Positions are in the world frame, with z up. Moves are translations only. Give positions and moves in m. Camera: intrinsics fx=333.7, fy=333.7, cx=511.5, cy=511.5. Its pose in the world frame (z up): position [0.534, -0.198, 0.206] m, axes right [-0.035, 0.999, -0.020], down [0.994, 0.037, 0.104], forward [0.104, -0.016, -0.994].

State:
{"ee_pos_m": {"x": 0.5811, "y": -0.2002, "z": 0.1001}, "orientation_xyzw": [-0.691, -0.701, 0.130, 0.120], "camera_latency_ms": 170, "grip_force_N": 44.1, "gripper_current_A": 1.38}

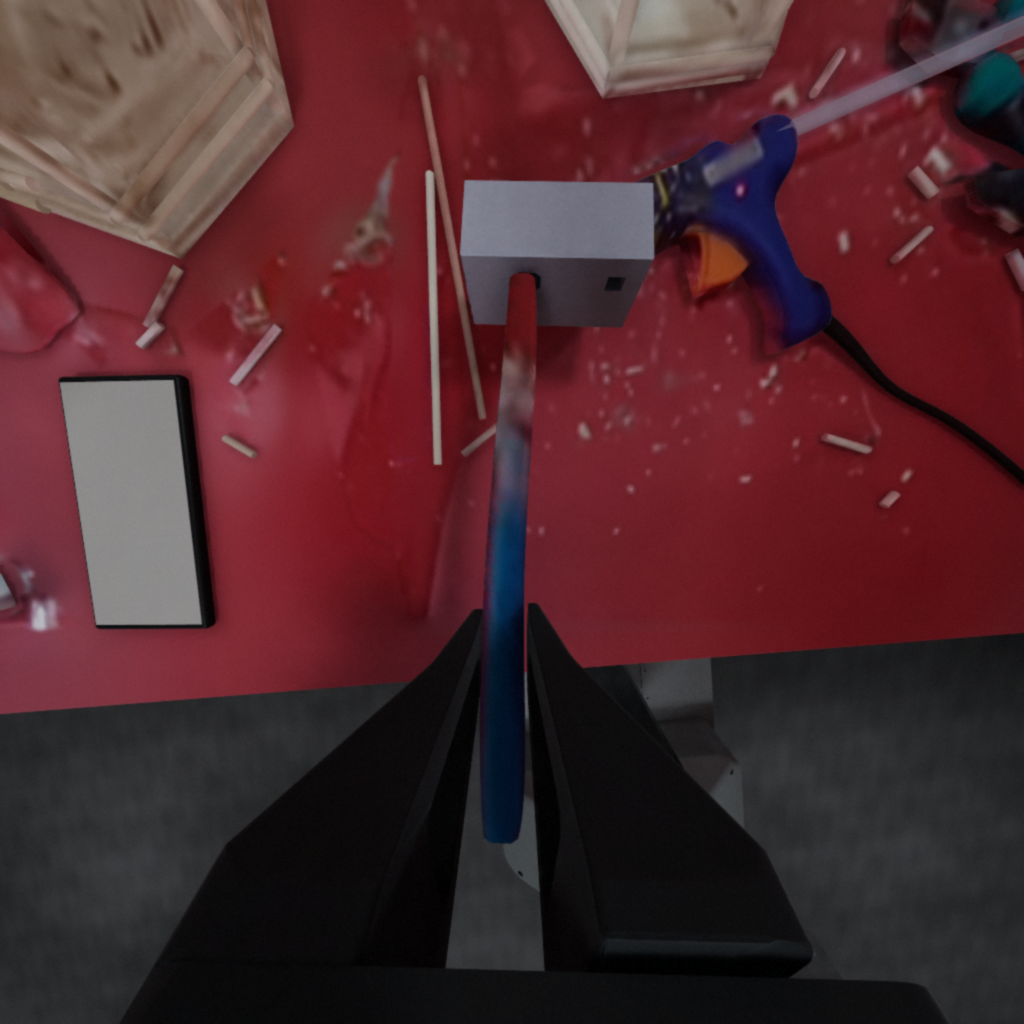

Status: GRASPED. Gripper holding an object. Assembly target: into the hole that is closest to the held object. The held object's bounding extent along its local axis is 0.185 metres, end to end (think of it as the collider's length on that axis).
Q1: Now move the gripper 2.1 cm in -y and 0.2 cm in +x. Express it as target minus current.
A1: {"x": 0.0020, "y": -0.0210, "z": 0.0000}
